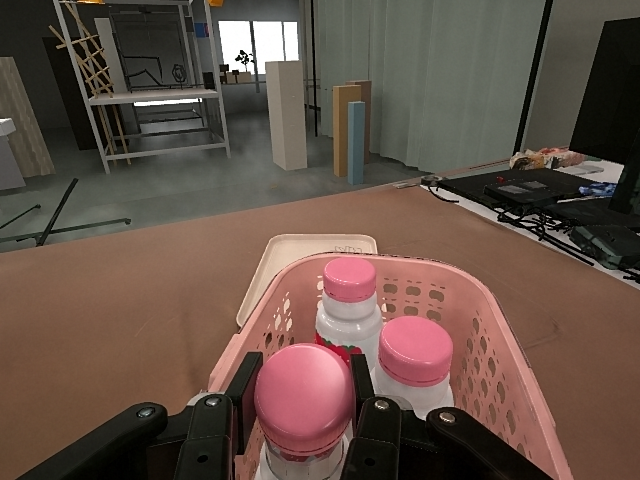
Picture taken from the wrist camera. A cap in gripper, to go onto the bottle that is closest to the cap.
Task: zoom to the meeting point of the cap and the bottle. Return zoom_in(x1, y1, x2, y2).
zoom_in(210, 310, 380, 480)
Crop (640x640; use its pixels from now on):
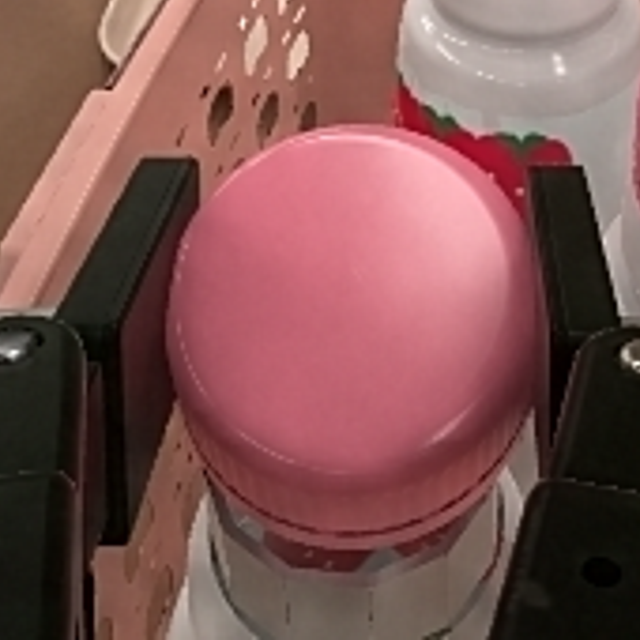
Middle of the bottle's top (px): [351, 436]
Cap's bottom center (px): [358, 351]
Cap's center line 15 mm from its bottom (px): [352, 285]
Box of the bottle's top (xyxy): [201, 313, 498, 585]
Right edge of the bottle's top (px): [498, 419]
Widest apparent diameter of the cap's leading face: 366 px
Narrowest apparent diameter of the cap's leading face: 352 px
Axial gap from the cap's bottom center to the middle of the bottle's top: 12.1 mm
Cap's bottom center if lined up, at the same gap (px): [345, 364]
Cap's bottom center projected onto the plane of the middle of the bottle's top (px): [363, 422]
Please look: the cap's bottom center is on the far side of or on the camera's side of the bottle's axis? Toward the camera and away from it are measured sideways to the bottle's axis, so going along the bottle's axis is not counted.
Far side
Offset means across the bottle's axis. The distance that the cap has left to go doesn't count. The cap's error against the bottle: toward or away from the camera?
Away
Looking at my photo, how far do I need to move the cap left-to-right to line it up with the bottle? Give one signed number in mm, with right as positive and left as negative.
-1.5 mm
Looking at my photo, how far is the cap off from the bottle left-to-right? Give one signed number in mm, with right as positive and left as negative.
+1.5 mm
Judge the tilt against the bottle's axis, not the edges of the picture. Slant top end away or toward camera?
away
